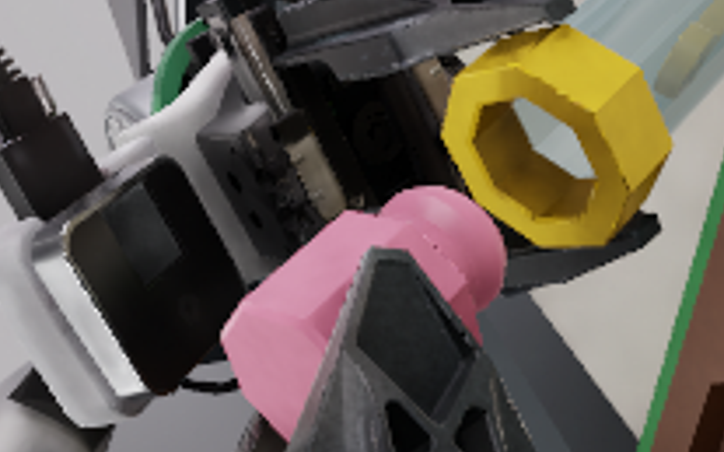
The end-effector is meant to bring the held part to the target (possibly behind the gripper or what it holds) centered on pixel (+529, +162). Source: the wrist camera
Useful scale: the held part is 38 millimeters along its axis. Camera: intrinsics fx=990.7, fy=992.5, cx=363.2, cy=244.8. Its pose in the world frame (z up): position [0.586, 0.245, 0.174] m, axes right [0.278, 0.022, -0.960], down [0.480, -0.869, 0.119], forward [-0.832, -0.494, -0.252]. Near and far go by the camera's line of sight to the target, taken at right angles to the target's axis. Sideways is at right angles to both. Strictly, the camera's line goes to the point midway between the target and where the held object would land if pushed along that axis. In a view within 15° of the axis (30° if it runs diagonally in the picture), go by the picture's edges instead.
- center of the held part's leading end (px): x=454, y=237
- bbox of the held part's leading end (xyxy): [402, 182, 510, 289]
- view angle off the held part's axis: 50°
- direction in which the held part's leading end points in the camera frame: [0.60, -0.55, 0.58]
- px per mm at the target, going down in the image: 6.0
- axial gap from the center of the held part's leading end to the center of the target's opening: 22 mm
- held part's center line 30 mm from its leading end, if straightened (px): x=325, y=362
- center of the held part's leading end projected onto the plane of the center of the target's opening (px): x=534, y=159

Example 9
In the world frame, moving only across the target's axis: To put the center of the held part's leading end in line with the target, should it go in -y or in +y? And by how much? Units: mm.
-y, 1 mm

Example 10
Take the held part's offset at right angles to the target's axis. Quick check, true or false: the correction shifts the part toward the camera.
False

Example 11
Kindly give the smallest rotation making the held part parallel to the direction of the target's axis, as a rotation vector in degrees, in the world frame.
[3, -4, -4]

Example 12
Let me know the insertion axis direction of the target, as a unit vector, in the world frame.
[-0.51, 0.29, -0.81]

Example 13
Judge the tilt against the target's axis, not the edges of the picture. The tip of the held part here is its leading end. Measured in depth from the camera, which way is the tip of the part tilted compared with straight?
Away from the camera
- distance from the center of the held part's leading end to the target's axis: 2 mm
